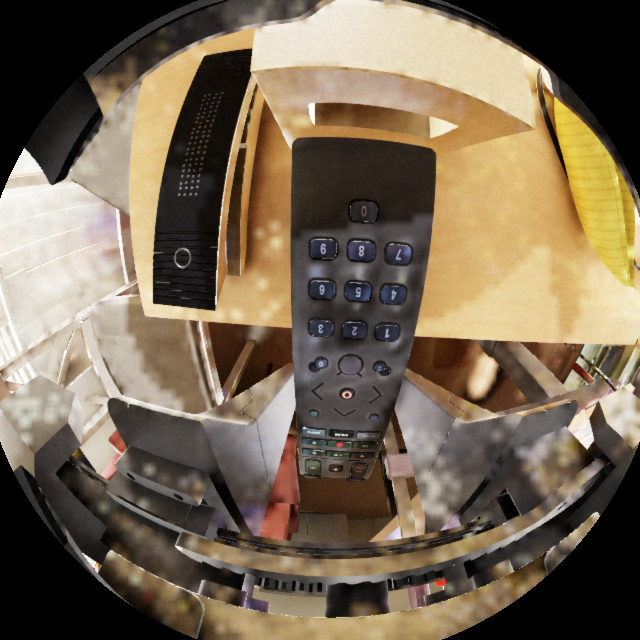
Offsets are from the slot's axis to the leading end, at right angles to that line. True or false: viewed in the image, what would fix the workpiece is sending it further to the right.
True

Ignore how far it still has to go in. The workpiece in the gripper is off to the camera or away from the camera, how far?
To the camera, 2.0 mm.

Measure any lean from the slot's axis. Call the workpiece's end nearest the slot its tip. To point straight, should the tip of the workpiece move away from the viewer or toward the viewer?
toward

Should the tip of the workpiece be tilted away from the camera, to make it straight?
No
